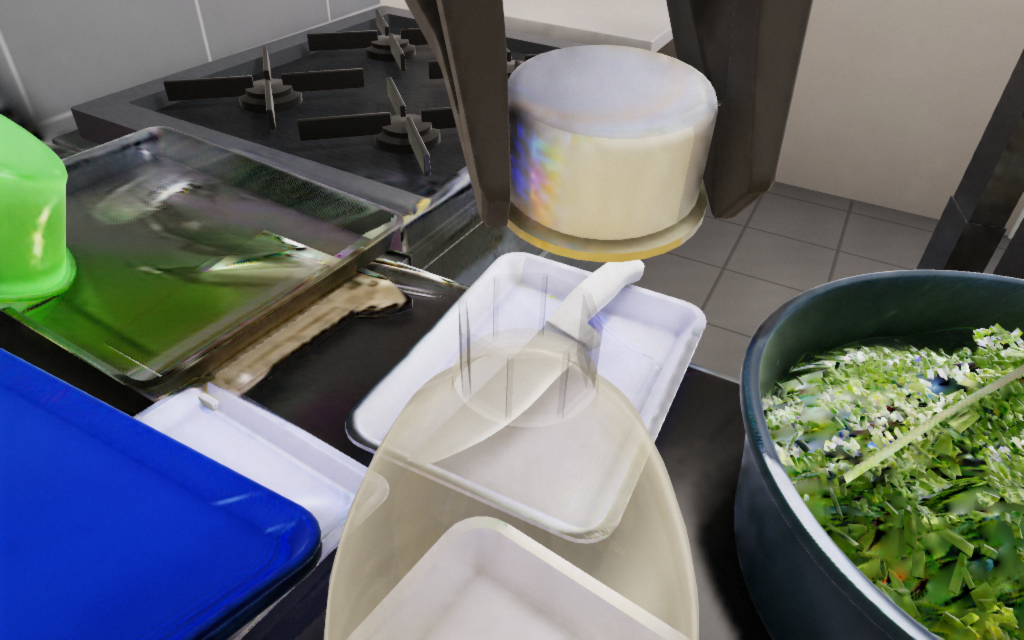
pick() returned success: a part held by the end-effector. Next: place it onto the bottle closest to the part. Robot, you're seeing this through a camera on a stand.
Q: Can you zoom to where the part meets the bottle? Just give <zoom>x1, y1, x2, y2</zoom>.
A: <zoom>390, 100, 810, 520</zoom>
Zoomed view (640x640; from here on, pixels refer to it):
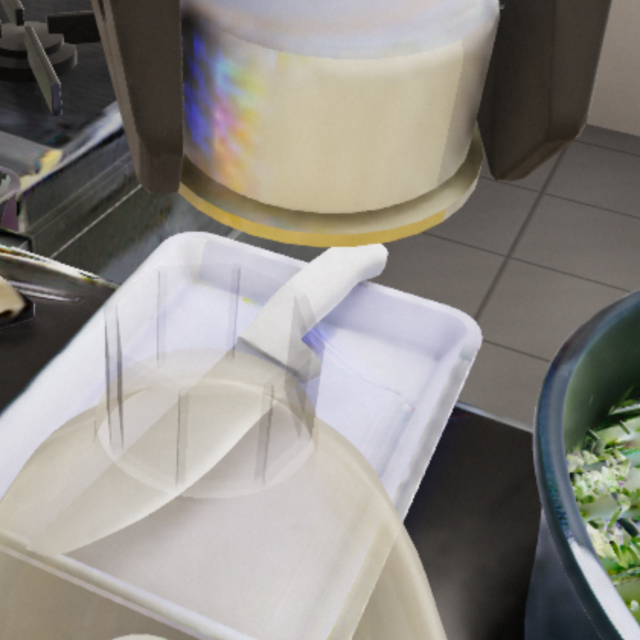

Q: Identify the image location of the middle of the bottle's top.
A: [212, 323]

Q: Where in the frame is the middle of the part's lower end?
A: [317, 146]

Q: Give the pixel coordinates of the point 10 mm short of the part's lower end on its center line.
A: [327, 57]

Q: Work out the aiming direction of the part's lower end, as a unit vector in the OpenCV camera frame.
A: [-0.01, 0.72, 0.70]

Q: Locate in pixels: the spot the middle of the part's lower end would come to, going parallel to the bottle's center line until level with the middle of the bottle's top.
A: [297, 312]

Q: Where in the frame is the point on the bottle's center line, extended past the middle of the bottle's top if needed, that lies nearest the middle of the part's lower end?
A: [222, 154]

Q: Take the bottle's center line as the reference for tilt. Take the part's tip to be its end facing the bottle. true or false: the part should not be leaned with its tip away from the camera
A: true

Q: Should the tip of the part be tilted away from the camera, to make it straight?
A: No

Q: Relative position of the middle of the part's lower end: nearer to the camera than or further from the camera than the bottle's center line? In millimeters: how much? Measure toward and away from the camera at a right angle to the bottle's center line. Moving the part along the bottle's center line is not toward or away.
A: Further, 3.4 mm

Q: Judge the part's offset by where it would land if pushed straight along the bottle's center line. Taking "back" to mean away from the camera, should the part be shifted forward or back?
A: forward

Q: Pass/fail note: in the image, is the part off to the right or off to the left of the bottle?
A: Off to the right

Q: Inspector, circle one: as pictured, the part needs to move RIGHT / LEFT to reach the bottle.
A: Left
